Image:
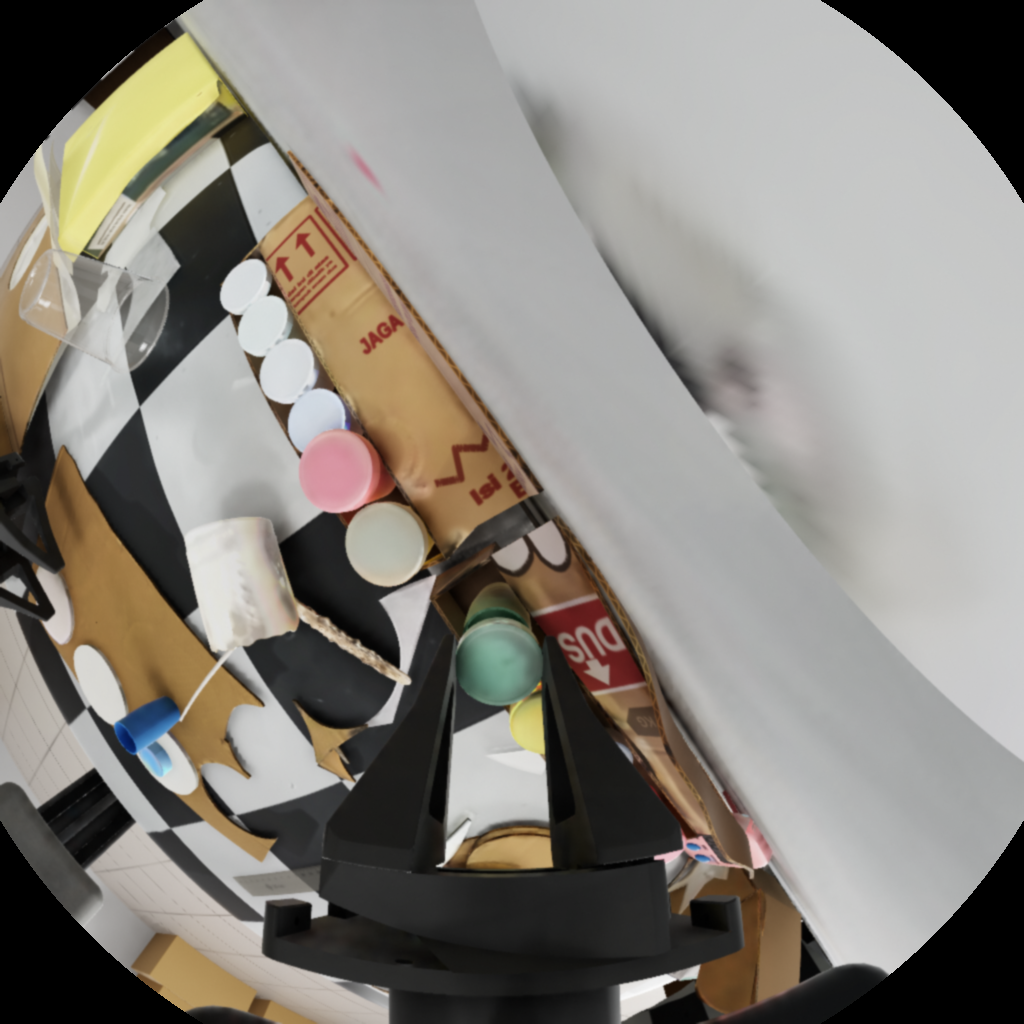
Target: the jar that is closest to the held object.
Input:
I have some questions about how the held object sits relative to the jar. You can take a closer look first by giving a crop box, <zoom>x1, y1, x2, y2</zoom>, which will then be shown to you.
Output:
<zoom>390, 570, 560, 740</zoom>
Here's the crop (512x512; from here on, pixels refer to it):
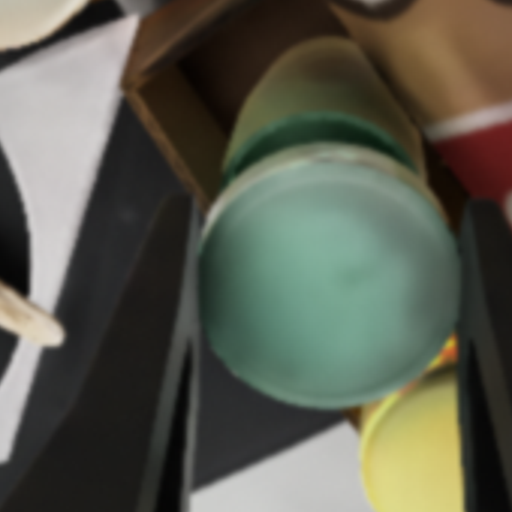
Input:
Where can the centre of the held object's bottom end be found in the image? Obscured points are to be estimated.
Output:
[327, 265]
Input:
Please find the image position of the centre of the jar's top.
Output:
[322, 209]
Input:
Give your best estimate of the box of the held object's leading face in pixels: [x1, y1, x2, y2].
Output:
[199, 142, 455, 380]
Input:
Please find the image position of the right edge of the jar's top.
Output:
[426, 215]
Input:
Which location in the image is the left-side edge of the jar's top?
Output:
[217, 201]
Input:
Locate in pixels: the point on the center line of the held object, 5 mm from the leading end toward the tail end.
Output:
[328, 279]
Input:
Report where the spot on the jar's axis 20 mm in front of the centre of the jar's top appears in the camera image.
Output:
[316, 275]
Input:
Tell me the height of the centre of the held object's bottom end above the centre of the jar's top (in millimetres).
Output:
4.6
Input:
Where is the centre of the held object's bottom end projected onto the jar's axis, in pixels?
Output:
[320, 223]
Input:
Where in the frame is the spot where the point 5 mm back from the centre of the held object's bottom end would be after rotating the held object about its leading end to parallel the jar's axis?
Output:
[326, 282]
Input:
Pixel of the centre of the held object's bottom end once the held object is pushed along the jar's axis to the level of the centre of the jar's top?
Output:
[328, 250]
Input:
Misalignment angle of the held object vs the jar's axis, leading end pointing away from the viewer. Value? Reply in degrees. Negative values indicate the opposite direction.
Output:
5
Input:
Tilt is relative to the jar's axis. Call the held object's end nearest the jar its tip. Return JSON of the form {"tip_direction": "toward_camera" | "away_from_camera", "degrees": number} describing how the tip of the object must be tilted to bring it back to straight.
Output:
{"tip_direction": "toward_camera", "degrees": 5}
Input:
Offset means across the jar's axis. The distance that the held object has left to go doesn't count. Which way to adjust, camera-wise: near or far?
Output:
Near.
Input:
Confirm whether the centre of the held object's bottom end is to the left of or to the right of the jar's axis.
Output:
Right
